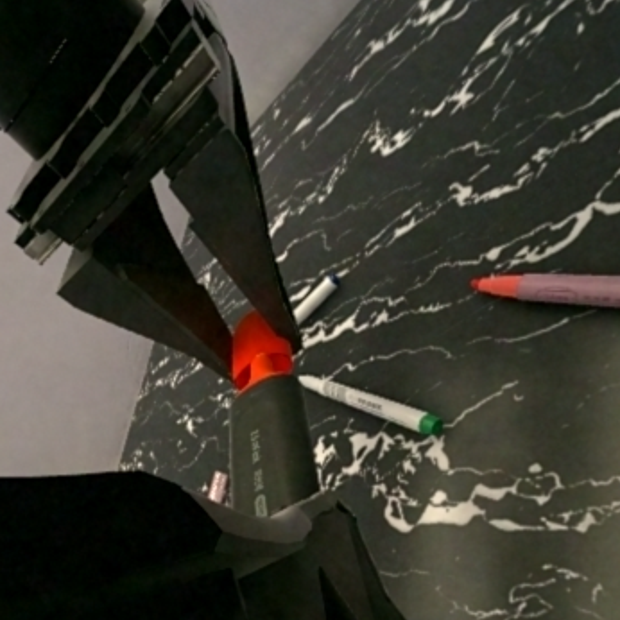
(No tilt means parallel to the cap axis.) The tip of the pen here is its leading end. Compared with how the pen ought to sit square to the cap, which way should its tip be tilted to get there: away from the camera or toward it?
Toward it

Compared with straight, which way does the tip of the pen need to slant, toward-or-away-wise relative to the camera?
Toward the camera

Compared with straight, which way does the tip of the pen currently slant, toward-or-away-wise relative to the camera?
Away from the camera

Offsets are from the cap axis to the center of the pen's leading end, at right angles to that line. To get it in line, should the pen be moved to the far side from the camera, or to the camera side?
To the far side from the camera, 12 mm.
